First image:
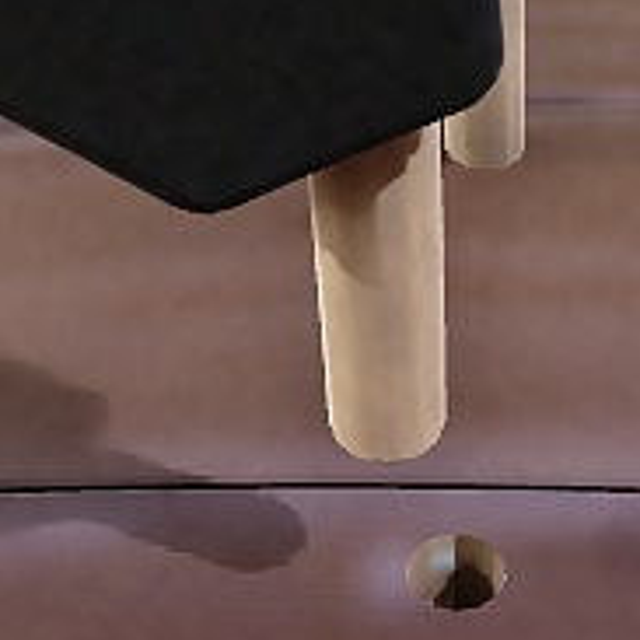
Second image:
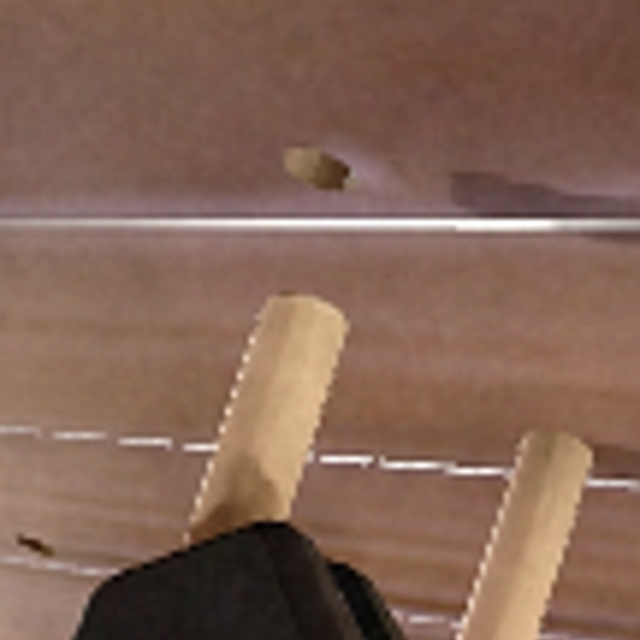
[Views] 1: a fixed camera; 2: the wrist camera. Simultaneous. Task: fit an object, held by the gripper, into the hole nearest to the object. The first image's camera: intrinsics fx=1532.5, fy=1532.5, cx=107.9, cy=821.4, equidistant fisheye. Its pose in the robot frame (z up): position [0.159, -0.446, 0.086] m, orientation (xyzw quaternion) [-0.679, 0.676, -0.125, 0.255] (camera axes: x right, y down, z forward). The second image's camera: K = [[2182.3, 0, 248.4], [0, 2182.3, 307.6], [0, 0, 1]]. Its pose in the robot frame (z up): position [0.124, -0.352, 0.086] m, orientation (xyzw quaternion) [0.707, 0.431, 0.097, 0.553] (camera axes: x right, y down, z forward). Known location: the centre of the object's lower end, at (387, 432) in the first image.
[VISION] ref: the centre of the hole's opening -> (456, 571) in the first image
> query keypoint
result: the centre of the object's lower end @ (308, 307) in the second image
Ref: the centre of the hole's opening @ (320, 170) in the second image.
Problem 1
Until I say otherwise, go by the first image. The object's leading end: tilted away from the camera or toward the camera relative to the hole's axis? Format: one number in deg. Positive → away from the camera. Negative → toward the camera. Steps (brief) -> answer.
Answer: If it were straight, the object would be seen about 46° from end-on
It's seen about 50° from end-on
Its rear end leans 50 - 46 = 4° away from the camera, so its leading end points toward the camera
Final answer: -4
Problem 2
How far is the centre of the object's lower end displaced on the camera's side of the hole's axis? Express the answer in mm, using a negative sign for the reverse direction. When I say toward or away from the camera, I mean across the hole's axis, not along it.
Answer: -0.2
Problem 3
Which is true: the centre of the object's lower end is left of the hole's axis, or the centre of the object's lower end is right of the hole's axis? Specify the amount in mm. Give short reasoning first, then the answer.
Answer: Leading end at (387, 432), hole at (456, 571)
Gap along the axis ≈ 10.5 mm
Pushed straight in, it lands at (394, 569)
Its miss has a component of 61.6 px left
Scale that way ≈ 18.37 px/mm
Offset = 61.6 / 18.37 = 3.4 mm
Final answer: Left, 3.4 mm
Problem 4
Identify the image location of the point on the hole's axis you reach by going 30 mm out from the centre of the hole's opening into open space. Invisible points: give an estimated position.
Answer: (447, 94)
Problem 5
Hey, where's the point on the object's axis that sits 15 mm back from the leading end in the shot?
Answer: (374, 170)
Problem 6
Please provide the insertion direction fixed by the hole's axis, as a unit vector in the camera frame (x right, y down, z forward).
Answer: [0.18, 0.52, 0.84]
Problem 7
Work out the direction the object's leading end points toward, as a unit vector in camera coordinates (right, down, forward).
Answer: [0.16, 0.57, 0.80]
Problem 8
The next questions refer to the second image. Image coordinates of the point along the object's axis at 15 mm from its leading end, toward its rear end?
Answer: (237, 523)
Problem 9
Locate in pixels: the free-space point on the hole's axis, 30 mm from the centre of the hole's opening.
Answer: (162, 577)
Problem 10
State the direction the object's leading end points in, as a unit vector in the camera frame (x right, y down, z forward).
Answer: [0.31, -0.90, 0.32]
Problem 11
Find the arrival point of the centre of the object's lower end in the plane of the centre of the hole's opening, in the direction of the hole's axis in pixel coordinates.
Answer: (360, 170)
